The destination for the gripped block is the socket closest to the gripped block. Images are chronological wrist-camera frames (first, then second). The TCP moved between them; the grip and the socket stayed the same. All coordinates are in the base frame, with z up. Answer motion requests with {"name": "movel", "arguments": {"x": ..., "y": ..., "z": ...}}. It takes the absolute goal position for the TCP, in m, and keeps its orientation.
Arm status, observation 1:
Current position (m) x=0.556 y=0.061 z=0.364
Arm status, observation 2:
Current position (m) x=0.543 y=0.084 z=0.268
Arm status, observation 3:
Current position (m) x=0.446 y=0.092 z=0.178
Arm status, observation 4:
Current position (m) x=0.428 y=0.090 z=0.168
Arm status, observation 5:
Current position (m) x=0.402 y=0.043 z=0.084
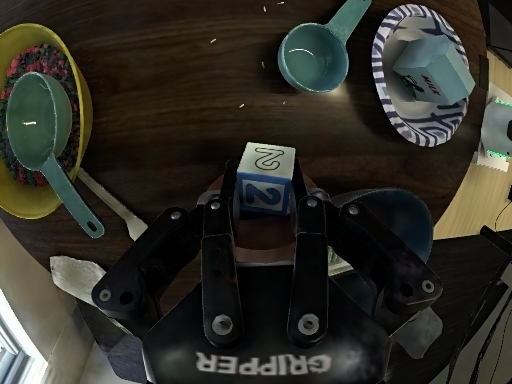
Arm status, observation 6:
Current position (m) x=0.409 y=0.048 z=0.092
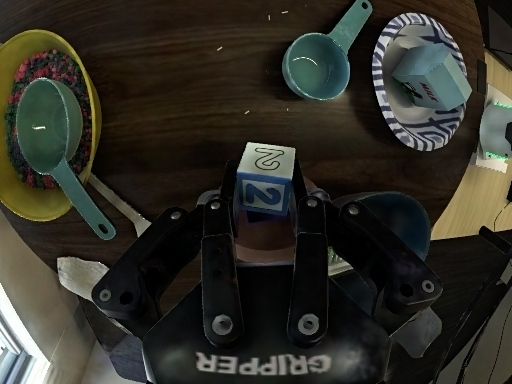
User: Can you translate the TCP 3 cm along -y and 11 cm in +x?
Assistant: {"name": "movel", "arguments": {"x": 0.519, "y": 0.018, "z": 0.092}}

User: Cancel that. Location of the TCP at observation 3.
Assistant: x=0.446 y=0.092 z=0.178
